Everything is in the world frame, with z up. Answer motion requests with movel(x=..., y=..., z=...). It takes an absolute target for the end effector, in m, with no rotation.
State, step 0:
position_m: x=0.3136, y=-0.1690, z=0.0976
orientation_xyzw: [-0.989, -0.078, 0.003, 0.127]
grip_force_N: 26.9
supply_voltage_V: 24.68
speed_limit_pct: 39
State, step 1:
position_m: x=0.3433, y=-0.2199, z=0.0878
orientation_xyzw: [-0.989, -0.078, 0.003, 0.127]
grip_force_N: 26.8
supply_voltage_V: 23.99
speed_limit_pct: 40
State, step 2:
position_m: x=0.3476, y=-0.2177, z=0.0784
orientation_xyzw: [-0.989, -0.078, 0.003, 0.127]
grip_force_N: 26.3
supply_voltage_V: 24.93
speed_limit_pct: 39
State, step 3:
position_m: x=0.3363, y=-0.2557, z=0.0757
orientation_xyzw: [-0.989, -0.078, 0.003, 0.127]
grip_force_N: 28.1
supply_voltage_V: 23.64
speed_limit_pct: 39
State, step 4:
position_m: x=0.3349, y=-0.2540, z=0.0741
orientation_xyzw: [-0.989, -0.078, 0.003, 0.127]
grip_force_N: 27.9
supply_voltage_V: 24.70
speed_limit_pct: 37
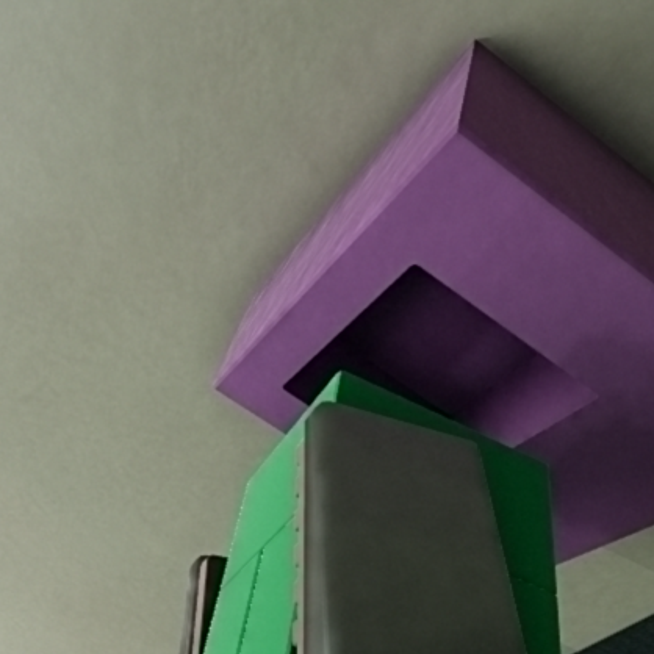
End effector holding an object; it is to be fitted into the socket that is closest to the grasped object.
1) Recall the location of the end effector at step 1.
x=0.3433, y=-0.2199, z=0.0878

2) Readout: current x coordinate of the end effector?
0.3349 m

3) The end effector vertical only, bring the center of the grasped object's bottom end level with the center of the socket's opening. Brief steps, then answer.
Now at x=0.3349, y=-0.2540, z=0.0741
Move by x=0.0000, y=0.0000, z=-0.0134
x: 0.3349 + 0.0000 = 0.3349
y: -0.2540 + 0.0000 = -0.2540
z: 0.0741 - 0.0134 = 0.0607
Answer: movel(x=0.3349, y=-0.2540, z=0.0607)

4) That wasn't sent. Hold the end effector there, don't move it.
movel(x=0.3349, y=-0.2540, z=0.0741)
